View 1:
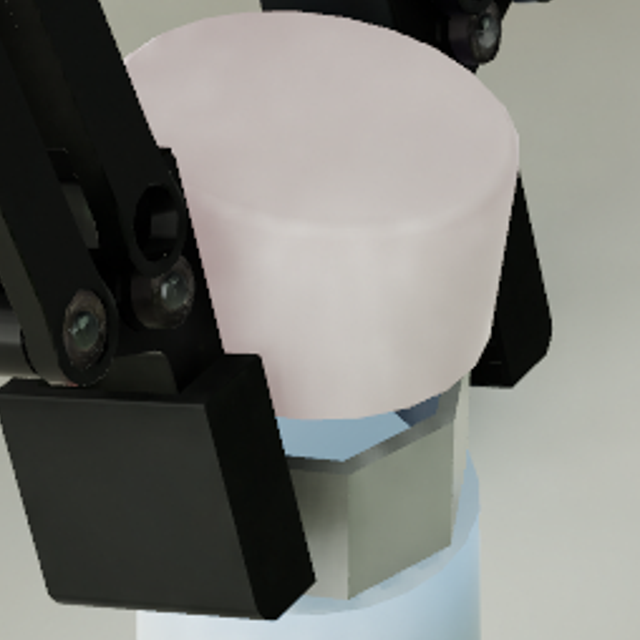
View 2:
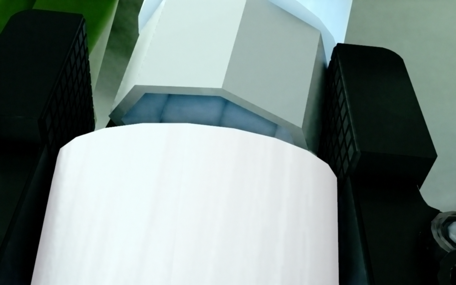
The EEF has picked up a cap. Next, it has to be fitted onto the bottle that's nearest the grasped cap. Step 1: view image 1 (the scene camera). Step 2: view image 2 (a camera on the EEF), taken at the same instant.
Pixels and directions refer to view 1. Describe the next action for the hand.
Swing the cap's tail end 7° left and 7° closer to the camera, pivoting on its leading end. Shift the cap 1.5 mm right. Then guide it straight on.
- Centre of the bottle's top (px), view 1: (308, 361)
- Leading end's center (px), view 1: (287, 297)
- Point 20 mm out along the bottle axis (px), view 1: (307, 152)
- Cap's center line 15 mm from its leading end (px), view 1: (312, 124)
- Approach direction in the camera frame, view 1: [-0.02, 0.78, 0.62]
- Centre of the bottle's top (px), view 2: (211, 142)
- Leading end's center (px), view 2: (197, 181)
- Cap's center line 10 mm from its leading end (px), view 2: (189, 274)
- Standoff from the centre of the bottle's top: 5.7 mm
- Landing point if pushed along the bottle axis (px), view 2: (210, 136)
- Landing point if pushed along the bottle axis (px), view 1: (287, 355)
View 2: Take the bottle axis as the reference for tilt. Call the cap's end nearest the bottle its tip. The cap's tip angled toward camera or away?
toward
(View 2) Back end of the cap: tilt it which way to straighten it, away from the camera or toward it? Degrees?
Toward the camera, 2°
